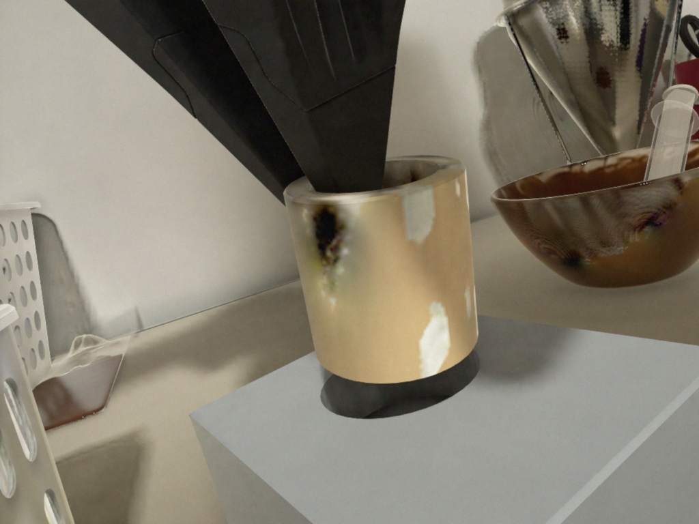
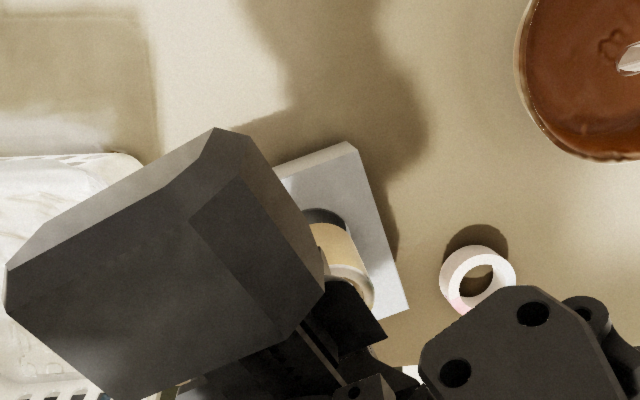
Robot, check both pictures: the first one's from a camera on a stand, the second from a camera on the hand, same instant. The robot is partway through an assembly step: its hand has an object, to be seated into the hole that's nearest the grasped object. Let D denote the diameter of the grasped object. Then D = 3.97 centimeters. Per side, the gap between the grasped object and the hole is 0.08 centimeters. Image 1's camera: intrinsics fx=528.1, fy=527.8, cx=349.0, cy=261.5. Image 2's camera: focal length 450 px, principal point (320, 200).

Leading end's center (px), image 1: (395, 335)
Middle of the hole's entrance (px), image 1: (398, 374)
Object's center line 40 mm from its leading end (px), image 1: (372, 176)
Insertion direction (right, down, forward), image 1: [0.26, 0.95, 0.20]
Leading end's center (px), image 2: (318, 255)
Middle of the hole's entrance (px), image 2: (314, 243)
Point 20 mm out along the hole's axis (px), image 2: (318, 257)
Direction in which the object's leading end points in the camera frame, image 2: [-0.17, -0.42, 0.89]
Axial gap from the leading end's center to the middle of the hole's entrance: 11.1 mm
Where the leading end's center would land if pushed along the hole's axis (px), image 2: (316, 248)
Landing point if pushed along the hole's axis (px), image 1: (405, 376)

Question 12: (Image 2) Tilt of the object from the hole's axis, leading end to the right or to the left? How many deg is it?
Left, 0.6°

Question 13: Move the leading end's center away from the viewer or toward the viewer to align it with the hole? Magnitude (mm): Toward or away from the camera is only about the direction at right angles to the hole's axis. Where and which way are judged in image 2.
Toward, 2.9 mm

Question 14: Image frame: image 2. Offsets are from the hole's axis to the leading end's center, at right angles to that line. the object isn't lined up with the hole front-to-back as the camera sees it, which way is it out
back, away from the camera

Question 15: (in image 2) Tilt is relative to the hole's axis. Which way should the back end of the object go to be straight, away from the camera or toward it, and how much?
Toward the camera, 11.0 degrees.

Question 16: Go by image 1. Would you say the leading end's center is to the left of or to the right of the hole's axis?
Right

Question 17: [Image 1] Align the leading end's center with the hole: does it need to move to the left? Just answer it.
Yes

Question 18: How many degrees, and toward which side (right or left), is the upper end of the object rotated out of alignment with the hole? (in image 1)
6.0° to the right

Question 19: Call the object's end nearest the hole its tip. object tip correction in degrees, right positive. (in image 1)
6.0
